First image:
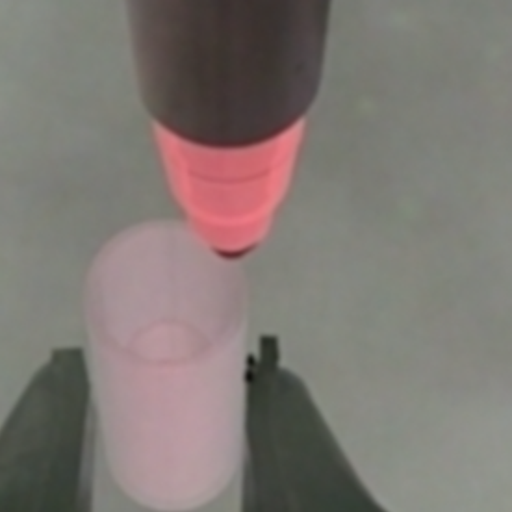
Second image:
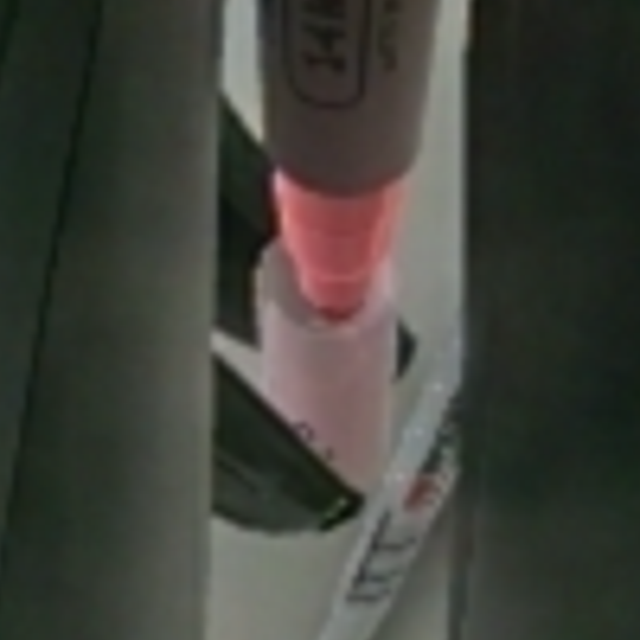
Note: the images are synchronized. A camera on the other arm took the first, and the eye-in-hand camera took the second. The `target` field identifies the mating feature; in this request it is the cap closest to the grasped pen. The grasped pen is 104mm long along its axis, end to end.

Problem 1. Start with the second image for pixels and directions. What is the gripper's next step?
Move the grasped pen 6 mm farther from the camera. Then slide it straight in.
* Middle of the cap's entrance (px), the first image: (165, 293)
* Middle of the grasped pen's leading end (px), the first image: (234, 248)
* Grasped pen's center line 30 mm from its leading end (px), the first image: (232, 34)
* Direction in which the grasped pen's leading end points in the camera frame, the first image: [0.05, 0.47, 0.88]
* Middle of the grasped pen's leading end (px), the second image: (333, 317)
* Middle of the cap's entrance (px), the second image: (329, 278)
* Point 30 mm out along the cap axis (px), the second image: (332, 75)
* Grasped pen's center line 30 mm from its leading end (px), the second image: (341, 104)
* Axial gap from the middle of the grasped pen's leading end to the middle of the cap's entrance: 3 mm
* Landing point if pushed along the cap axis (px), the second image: (333, 334)
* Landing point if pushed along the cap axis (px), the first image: (233, 265)
